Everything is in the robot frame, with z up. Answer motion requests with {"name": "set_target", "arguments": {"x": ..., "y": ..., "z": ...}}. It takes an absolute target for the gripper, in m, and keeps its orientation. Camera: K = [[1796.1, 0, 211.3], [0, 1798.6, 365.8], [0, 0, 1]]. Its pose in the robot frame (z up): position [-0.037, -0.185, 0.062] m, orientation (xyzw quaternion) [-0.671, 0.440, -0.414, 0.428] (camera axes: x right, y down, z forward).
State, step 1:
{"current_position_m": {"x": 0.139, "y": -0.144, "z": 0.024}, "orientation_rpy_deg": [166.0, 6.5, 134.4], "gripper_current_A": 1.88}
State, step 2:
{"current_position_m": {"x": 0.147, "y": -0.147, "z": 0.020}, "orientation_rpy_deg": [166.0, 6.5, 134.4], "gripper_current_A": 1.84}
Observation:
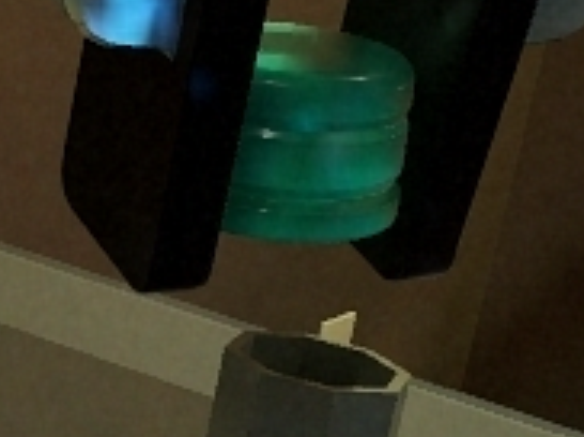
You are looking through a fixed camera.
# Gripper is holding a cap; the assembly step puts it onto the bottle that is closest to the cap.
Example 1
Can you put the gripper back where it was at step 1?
{"name": "set_target", "arguments": {"x": 0.139, "y": -0.144, "z": 0.024}}
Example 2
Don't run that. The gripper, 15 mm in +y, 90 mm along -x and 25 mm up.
{"name": "set_target", "arguments": {"x": 0.057, "y": -0.132, "z": 0.045}}
